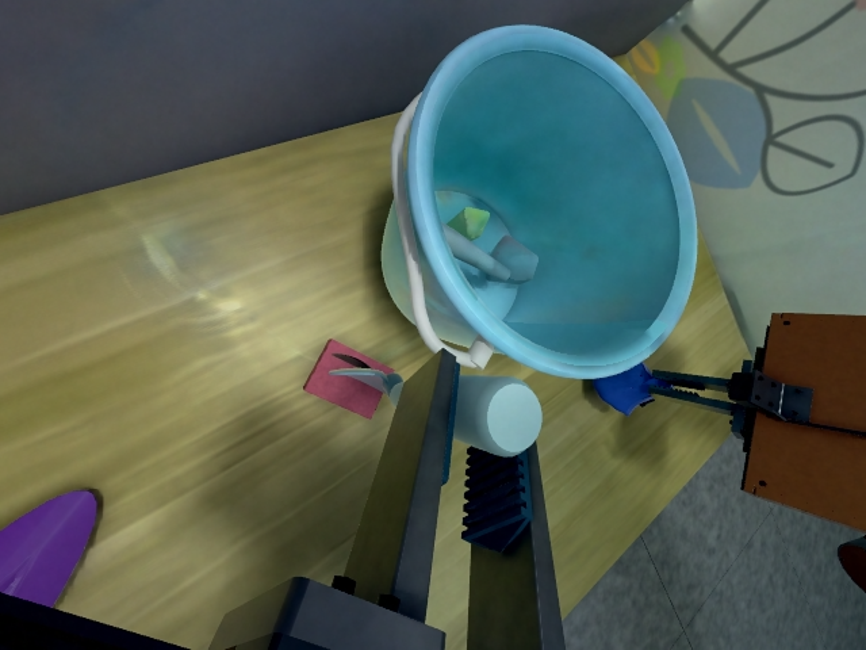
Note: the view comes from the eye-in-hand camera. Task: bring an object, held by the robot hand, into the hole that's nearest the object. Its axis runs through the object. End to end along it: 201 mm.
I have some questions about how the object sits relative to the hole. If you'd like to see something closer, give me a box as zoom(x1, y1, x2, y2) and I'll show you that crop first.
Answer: zoom(290, 310, 430, 450)
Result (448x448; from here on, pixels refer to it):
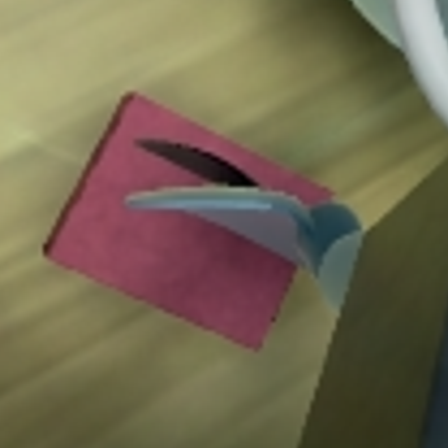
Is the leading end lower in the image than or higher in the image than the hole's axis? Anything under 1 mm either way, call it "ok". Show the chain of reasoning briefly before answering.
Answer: Leading end at [235, 229], hole at [214, 169]
Gap along the axis ≈ 25.7 mm
Pushed straight in, it lands at [217, 221]
Its miss has a component of 52.0 px toward the bottom of the picture
Scale that way ≈ 3.75 px/mm
Offset = 52.0 / 3.75 = 13.9 mm
Answer: Lower
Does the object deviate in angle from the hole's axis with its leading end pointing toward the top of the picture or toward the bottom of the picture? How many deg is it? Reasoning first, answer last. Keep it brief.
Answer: Leading end at [235, 229]
50 mm back along its center line: [287, 233]
If it were straight, that would be at [281, 249]
The difference has a component of 15.5 px toward the top of the picture
At about 4.88 px/mm, that's 15.5 / 4.88 = 3.2 mm
Its rear end leans asin(3.2 / 50) = 4° that way, so its leading end points toward the bottom of the picture
Answer: Down, 4°
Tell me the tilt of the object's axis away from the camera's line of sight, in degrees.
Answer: 12°
